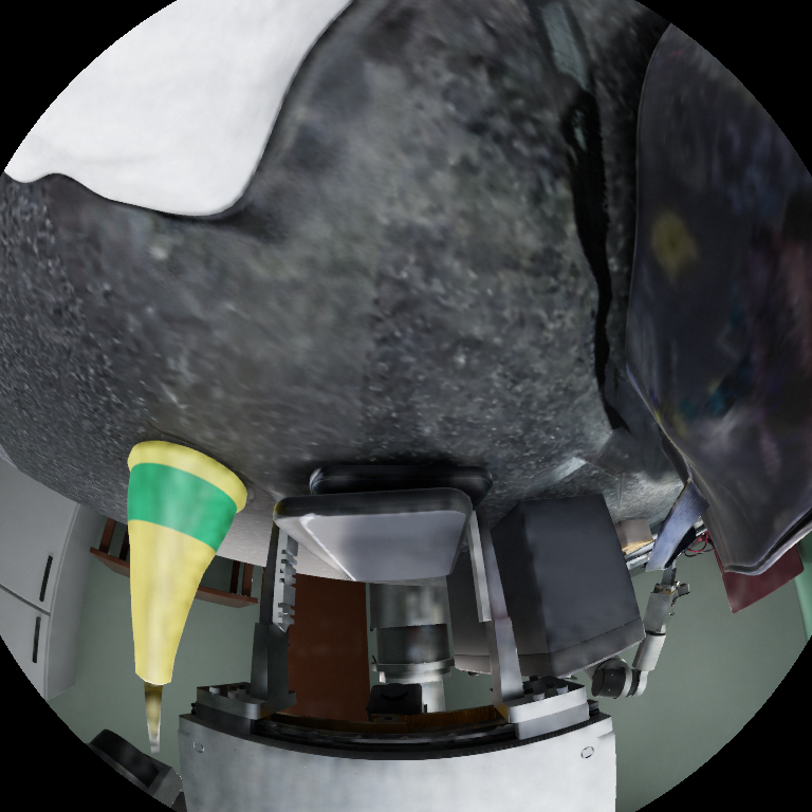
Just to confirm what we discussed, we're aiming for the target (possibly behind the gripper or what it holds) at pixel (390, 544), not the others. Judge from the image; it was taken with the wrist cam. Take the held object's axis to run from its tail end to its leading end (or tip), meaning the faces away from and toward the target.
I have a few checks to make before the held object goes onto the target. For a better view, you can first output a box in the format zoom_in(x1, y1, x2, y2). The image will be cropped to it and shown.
zoom_in(230, 300, 590, 660)
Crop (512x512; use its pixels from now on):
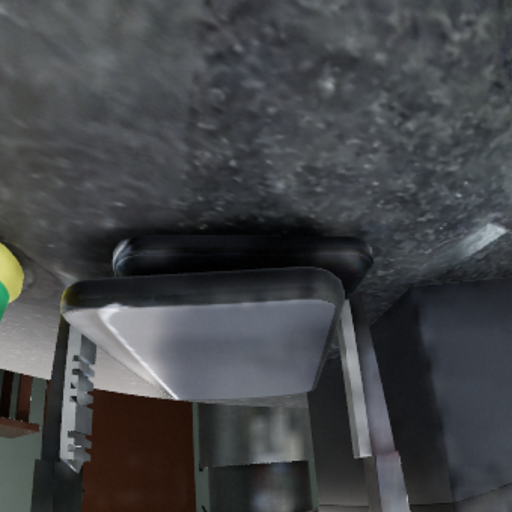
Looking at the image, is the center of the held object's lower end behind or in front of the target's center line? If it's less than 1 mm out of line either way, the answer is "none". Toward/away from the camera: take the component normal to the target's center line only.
in front
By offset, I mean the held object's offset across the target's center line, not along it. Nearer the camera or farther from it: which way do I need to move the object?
Farther from it.
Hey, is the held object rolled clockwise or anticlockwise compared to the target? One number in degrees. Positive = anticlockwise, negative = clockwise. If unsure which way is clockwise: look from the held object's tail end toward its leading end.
12
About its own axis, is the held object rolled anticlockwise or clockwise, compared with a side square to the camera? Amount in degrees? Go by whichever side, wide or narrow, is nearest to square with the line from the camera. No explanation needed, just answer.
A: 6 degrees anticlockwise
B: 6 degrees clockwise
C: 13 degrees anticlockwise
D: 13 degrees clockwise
A
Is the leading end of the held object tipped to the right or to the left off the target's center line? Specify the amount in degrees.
1 degree right
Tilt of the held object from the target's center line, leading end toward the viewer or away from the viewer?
toward
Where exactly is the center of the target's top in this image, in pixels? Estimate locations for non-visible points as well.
(227, 347)
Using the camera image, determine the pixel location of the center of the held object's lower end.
(225, 347)
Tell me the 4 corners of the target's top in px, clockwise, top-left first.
(115, 260), (378, 260), (280, 383), (149, 385)
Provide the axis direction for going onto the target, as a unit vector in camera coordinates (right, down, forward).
[-0.07, -0.74, 0.66]
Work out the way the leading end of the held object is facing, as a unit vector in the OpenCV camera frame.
[-0.05, -0.77, 0.64]
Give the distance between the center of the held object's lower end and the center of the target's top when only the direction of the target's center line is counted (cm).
0.40
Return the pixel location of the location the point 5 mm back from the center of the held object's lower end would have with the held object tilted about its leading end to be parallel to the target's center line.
(226, 360)
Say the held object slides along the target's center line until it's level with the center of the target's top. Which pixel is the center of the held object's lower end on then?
(225, 337)
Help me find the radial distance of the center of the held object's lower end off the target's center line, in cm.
1.26
